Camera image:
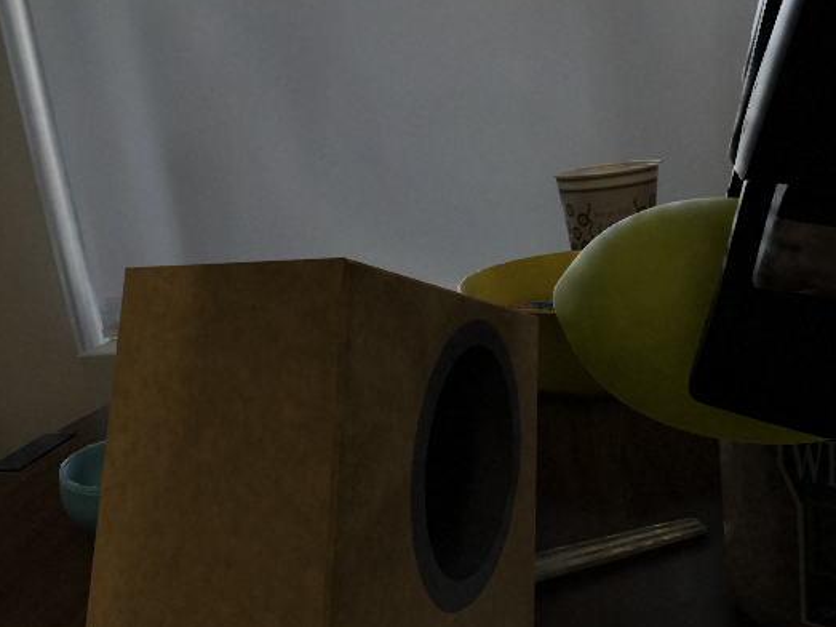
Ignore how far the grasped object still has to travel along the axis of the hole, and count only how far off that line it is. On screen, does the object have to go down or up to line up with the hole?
Down

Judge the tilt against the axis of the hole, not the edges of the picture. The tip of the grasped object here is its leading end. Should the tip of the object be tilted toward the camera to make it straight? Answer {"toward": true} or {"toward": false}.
{"toward": false}

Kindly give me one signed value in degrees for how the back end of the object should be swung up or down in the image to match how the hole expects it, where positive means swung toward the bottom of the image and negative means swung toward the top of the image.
-8°

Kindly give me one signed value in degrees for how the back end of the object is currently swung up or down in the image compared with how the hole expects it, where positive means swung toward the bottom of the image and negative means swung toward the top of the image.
+8°

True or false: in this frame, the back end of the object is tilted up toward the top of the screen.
False
